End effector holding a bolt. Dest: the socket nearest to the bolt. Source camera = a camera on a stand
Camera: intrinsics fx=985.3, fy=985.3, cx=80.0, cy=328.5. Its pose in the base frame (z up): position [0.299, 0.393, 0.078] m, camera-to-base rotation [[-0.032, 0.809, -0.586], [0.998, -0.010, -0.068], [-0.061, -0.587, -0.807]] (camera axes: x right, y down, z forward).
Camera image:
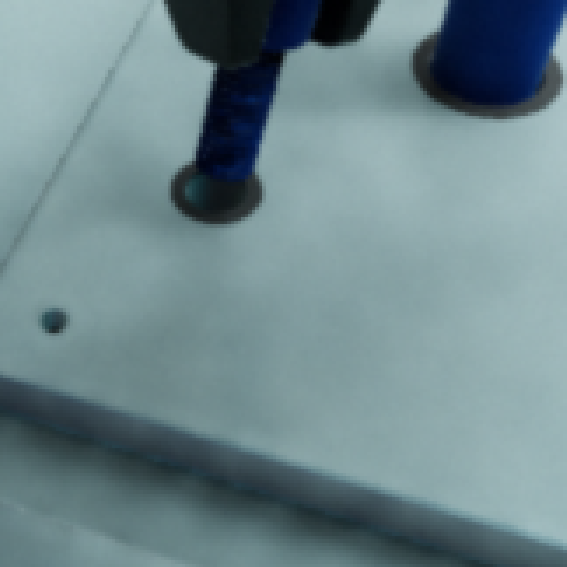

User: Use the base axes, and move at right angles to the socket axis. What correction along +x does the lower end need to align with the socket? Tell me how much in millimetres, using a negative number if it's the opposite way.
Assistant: -2.8

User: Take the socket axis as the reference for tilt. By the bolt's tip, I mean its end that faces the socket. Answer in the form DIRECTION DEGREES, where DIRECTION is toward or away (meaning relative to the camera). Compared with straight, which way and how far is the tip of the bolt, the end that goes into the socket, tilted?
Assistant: toward 11

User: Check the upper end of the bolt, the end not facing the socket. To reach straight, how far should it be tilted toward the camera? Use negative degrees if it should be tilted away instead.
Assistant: 11°

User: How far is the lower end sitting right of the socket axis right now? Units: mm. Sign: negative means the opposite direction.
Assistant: +0.7

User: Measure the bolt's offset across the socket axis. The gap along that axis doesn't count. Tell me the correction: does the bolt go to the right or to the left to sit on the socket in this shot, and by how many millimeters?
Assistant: To the left, 0.7 millimeters

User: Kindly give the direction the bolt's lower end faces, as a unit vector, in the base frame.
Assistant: [0.18, -0.16, -0.97]

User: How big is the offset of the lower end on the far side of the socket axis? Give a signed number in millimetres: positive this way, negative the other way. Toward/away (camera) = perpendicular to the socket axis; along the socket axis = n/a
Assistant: -2.7

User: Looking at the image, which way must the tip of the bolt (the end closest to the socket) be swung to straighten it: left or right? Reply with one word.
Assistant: right

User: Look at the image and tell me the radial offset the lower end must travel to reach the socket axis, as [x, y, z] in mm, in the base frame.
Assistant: [-2.8, -0.5, 0.0]

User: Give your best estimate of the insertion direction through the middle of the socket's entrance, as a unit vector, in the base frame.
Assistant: [0.00, 0.00, -1.00]

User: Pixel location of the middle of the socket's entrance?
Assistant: (216, 189)

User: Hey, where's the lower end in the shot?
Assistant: (223, 166)

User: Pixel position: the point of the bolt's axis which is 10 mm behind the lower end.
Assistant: (239, 101)

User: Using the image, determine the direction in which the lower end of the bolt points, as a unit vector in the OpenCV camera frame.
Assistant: [-0.11, 0.72, 0.69]

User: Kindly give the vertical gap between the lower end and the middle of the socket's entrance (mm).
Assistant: 7.3 mm

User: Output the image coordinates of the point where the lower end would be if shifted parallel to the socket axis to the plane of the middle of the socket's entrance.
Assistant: (220, 203)

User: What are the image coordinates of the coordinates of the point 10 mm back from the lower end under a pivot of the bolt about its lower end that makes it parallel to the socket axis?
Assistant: (228, 109)
